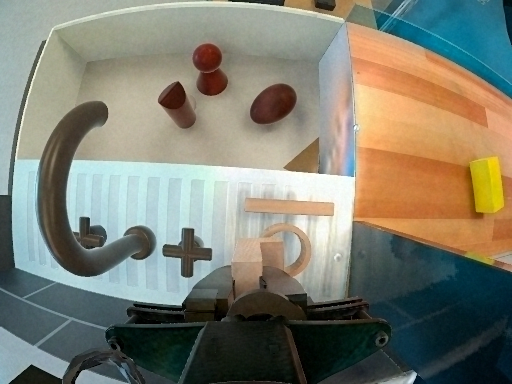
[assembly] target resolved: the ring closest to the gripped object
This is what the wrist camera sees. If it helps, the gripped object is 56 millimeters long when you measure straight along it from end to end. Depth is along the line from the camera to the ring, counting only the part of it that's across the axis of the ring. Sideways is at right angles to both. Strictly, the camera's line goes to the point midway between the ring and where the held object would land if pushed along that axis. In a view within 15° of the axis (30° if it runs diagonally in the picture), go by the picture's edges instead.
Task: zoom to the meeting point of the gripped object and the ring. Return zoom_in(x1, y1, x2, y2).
zoom_in(170, 160, 370, 360)
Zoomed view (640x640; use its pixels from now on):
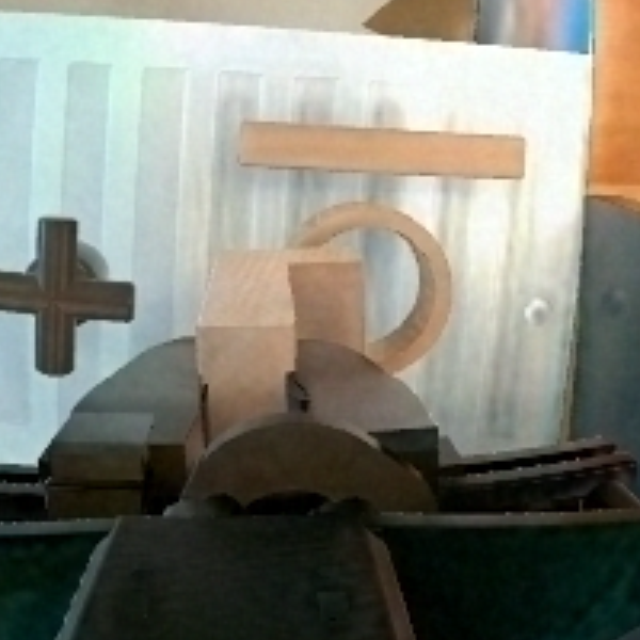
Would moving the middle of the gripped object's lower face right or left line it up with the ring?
right
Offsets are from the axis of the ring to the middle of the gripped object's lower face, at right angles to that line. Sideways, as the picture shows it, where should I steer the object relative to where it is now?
Further right
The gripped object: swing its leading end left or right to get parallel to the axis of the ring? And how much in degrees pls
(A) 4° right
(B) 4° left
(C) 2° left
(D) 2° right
B
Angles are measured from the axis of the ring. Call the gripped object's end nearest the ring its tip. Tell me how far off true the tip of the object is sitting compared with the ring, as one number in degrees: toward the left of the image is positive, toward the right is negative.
-4°
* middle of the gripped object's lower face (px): (288, 311)
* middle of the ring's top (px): (367, 296)
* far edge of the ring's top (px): (410, 366)
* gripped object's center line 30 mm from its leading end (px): (293, 355)
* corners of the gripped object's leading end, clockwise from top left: (217, 250), (355, 245), (357, 367), (223, 373)
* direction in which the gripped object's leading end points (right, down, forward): [-0.02, -0.01, 1.00]
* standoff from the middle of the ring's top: 2.1 mm
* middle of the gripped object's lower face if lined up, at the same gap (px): (369, 298)
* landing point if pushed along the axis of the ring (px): (287, 308)
